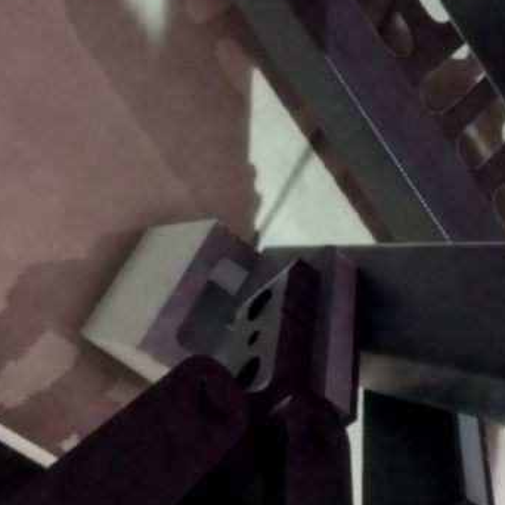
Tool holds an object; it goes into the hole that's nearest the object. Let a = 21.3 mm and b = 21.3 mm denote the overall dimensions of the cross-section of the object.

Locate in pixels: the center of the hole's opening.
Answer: (235, 322)
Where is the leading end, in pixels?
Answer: (278, 306)
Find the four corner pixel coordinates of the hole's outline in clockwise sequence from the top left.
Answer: (223, 254), (295, 306), (248, 392), (171, 339)
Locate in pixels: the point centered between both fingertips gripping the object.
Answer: (362, 348)
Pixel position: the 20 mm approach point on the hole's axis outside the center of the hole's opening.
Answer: (273, 327)
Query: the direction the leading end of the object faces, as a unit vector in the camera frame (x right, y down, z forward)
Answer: [-0.43, 0.15, 0.89]
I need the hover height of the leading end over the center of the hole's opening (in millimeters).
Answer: 2 mm
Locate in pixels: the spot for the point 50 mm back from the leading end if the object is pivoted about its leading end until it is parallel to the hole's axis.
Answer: (398, 316)
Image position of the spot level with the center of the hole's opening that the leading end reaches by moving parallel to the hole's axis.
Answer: (273, 305)
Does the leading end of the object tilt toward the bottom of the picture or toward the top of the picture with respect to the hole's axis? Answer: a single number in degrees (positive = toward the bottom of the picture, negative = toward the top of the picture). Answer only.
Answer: -1
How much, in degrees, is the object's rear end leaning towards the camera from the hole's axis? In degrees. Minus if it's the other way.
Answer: 0
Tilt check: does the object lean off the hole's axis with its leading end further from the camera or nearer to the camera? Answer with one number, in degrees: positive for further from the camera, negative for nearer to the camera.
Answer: 0
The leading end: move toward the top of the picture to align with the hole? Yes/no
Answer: No
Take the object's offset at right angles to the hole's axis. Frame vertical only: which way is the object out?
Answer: Toward the top
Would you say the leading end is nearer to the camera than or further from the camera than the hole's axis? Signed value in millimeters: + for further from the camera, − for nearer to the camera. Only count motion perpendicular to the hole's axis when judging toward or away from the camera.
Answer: 9
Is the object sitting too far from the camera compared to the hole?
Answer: Yes
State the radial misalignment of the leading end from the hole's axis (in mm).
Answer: 10 mm
